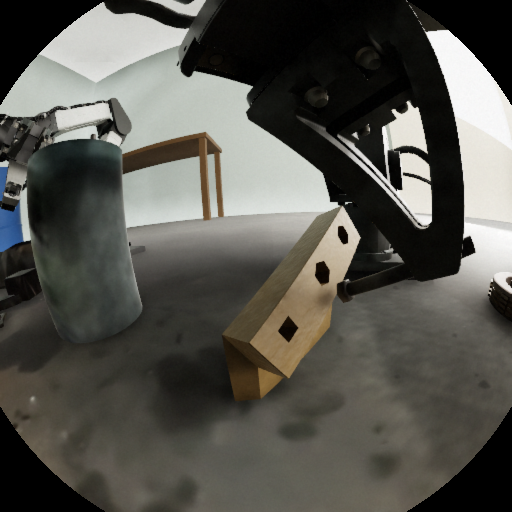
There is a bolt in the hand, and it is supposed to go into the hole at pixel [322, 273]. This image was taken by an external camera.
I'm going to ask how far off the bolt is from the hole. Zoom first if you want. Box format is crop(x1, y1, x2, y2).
crop(280, 230, 430, 380)
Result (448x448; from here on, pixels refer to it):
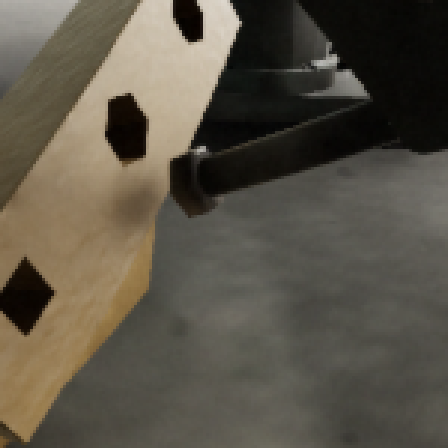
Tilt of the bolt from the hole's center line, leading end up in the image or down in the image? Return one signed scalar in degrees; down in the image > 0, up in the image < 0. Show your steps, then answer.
Leading end at (184, 185)
20 mm back along its center line: (315, 144)
If it were straight, that would be at (321, 168)
The difference has a component of 24.7 px up in the image
At about 8.59 px/mm, that's 24.7 / 8.59 = 2.9 mm
Its tail end leans asin(2.9 / 20) = 8° that way, so its leading end points down in the image
=> 8
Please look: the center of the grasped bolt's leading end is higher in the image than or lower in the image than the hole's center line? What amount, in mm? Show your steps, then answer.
Leading end at (184, 185), hole at (127, 128)
Gap along the axis ≈ 4.4 mm
Pushed straight in, it lands at (158, 187)
Its miss has a component of 62.7 px down in the image
Scale that way ≈ 7.32 px/mm
Offset = 62.7 / 7.32 = 8.6 mm
=> Lower, 8.6 mm
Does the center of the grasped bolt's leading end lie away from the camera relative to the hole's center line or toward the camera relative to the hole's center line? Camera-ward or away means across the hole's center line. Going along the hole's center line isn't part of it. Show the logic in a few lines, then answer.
Leading end at (184, 185), hole at (127, 128)
Gap along the axis ≈ 4.4 mm
Pushed straight in, it lands at (158, 187)
Its miss has a component of 23.1 px away from the camera
Scale that way ≈ 4.24 px/mm
Offset = 23.1 / 4.24 = 5.4 mm
=> Away
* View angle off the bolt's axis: 56 degrees
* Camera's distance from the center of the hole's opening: 8.3 cm
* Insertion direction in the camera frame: [-0.55, 0.20, 0.81]
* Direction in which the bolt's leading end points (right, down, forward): [-0.52, 0.34, 0.79]
